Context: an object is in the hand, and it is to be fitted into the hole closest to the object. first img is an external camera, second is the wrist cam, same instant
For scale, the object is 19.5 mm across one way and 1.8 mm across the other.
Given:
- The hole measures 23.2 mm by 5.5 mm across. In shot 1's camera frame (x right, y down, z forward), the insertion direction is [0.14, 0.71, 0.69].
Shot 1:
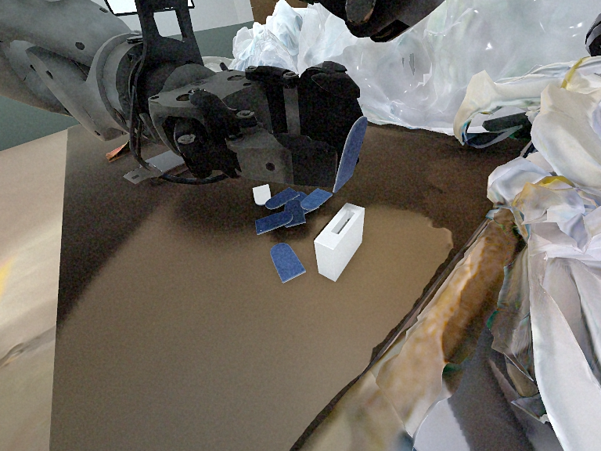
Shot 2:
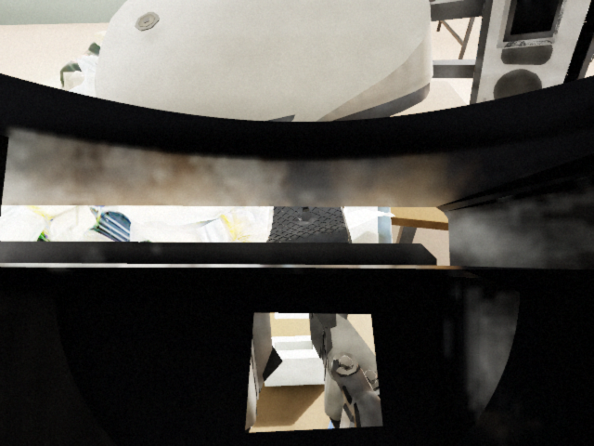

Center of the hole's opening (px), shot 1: (343, 222)
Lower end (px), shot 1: (342, 183)
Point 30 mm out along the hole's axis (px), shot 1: (343, 183)
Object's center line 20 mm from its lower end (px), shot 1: (351, 152)
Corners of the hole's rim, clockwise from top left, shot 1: (347, 210), (355, 213), (338, 234), (330, 231)
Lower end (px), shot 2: (292, 317)
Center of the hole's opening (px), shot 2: (293, 345)
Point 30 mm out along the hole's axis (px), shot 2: (292, 317)
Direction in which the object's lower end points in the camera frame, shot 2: [0.01, 0.89, 0.46]
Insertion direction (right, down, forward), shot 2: [0.01, 0.75, 0.66]
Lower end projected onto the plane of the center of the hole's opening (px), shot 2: (293, 345)
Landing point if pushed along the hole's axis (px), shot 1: (342, 222)
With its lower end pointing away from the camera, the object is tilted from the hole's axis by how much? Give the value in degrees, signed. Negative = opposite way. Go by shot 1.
7.7
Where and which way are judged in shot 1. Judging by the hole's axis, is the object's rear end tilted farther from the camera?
No
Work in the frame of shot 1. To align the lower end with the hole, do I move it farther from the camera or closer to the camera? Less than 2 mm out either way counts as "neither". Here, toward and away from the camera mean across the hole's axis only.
neither
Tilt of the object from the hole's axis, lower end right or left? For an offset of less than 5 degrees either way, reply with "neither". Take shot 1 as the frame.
Left
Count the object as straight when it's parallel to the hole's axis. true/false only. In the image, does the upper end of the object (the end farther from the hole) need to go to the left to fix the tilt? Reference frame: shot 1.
true
